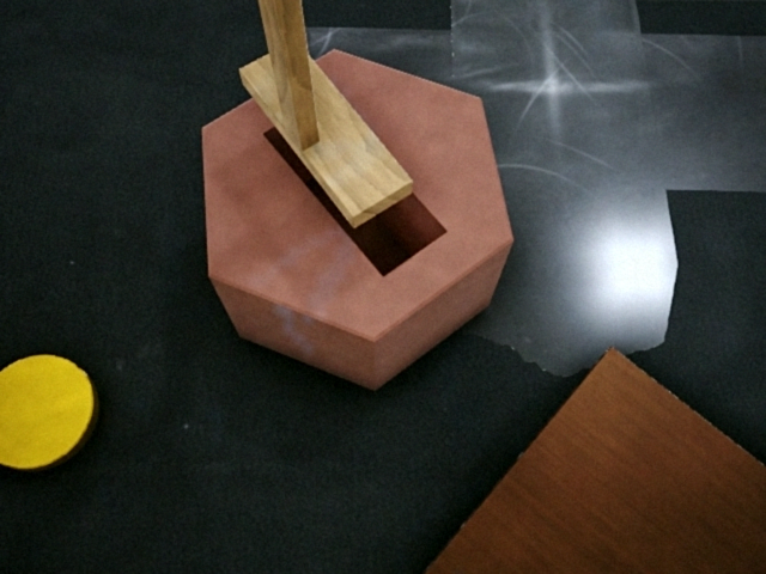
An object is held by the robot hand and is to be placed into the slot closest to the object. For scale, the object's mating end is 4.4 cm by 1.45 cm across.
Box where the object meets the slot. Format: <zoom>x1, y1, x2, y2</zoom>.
<zoom>100, 0, 550, 450</zoom>
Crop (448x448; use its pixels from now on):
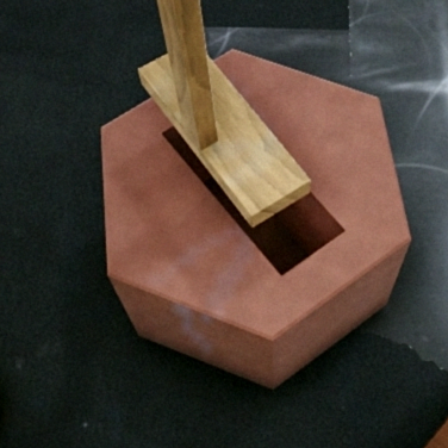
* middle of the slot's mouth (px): (250, 180)
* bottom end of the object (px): (222, 136)
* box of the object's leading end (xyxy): [141, 54, 310, 228]
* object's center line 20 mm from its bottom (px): (215, 75)
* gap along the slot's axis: 19.1 mm
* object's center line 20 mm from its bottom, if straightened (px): (216, 75)
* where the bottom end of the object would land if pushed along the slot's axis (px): (228, 182)
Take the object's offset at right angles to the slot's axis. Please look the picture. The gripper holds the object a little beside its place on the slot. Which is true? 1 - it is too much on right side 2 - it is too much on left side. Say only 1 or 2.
2
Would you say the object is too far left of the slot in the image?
Yes
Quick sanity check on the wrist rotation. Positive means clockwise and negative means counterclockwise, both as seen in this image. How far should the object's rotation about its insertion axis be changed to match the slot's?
-3°
